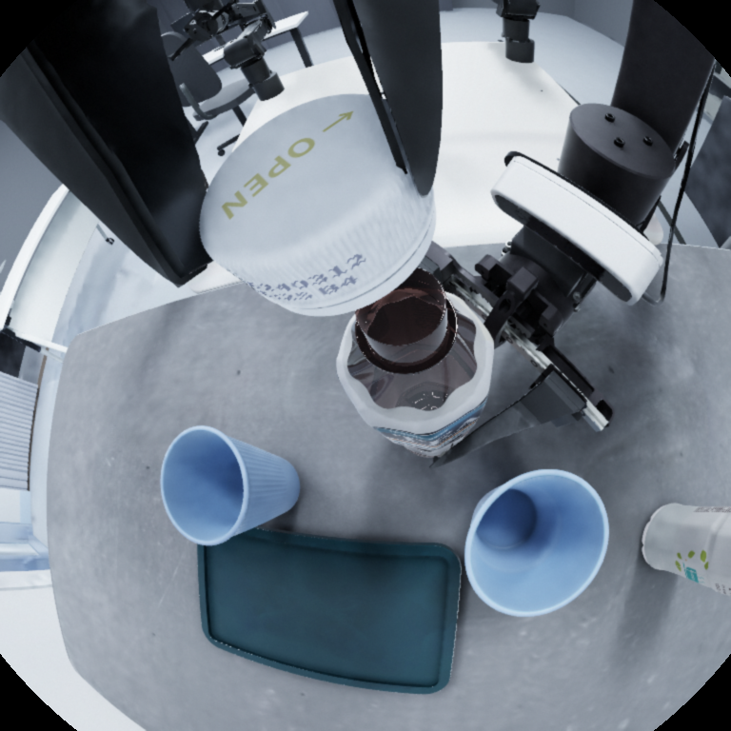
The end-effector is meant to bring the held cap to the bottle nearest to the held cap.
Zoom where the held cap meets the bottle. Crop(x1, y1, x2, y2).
crop(150, 0, 600, 450)
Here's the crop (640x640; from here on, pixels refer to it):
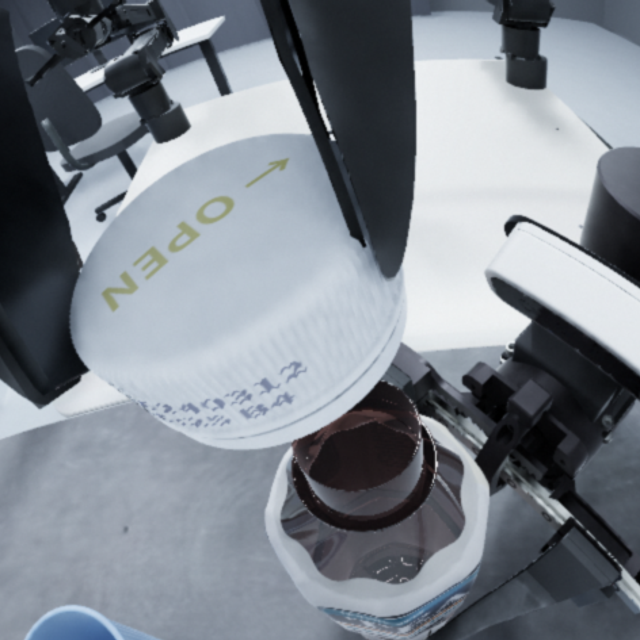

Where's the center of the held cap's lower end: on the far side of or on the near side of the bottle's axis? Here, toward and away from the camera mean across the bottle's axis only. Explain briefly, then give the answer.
Bottom at (268, 322), bottle at (355, 429)
Gap along the axis ≈ 38.0 mm
Pushed straight on, it lands at (333, 467)
Its miss has a component of 28.9 px to the near side
Scale that way ≈ 4.85 px/mm
Offset = 28.9 / 4.85 = 6.0 mm
=> near side

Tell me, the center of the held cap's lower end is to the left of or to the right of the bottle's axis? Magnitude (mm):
6.0 mm left

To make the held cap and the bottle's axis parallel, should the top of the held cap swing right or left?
right

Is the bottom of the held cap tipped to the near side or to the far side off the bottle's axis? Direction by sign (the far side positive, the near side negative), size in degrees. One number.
4
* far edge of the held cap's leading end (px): (241, 245)
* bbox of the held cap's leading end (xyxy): [153, 227, 408, 450]
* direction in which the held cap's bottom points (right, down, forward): [0.32, 0.21, 0.92]
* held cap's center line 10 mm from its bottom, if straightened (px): (235, 253)
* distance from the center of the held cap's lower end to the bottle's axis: 8.5 mm
